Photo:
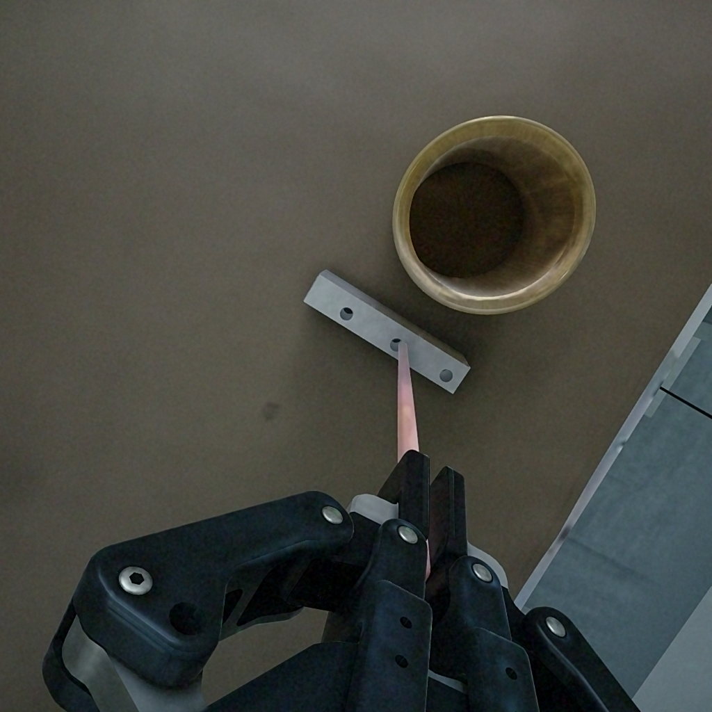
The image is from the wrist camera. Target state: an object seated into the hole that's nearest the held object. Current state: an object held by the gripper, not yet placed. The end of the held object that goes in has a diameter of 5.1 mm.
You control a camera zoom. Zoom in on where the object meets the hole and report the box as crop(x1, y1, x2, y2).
crop(370, 290, 470, 390)
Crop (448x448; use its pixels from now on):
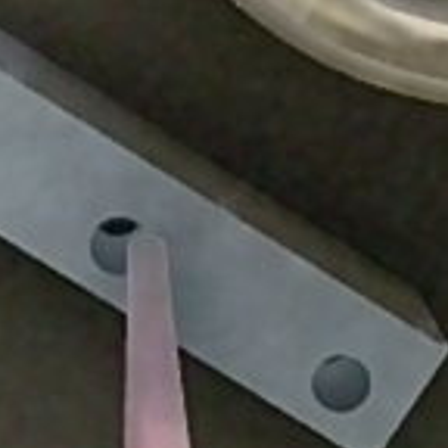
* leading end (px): (146, 247)
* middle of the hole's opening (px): (119, 246)
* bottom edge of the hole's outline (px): (118, 275)
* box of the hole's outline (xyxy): [89, 217, 149, 275]
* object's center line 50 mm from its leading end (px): (152, 359)
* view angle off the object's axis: 14°
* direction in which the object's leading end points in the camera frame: [0.05, -0.26, 0.96]
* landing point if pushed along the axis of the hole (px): (146, 245)
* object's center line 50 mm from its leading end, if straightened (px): (154, 326)
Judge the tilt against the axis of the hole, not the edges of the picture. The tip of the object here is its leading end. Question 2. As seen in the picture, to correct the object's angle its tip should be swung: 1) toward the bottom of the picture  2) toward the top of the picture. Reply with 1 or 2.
1
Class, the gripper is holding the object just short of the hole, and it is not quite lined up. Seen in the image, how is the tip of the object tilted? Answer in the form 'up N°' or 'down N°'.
up 4°
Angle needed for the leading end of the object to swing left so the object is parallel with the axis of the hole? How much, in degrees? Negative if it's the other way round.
0
